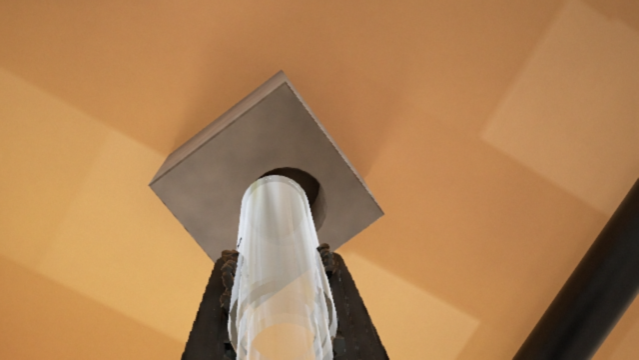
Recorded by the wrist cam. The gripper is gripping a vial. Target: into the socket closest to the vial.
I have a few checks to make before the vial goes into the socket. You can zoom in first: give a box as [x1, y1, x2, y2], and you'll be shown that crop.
[160, 130, 370, 340]
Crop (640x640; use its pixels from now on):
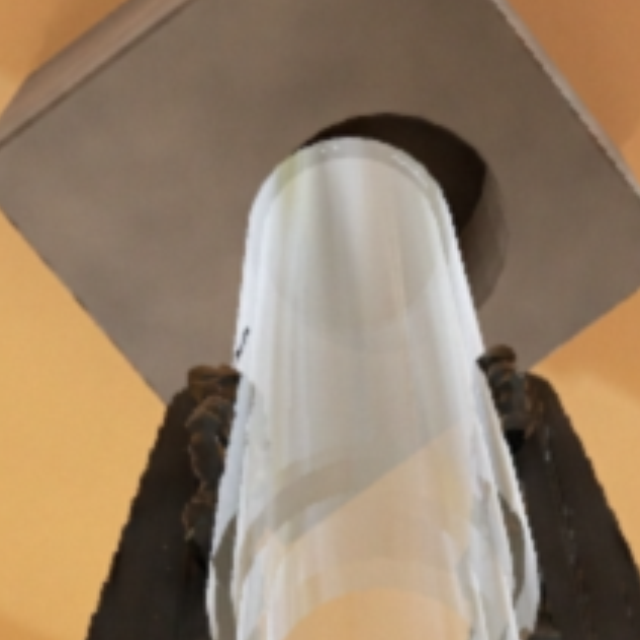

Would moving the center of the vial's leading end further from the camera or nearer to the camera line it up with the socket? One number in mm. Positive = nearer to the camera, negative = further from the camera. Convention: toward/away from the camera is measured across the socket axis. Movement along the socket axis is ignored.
-0.5
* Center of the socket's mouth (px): (385, 235)
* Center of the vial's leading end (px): (349, 233)
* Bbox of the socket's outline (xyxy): [259, 112, 509, 353]
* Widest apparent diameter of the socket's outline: 250 px
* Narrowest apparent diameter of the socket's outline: 239 px
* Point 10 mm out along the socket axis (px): (389, 270)
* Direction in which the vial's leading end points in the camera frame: [-0.08, -0.23, 0.97]

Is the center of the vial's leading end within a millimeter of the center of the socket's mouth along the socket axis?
Yes
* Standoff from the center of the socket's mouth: 0.2 mm
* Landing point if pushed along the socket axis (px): (349, 233)
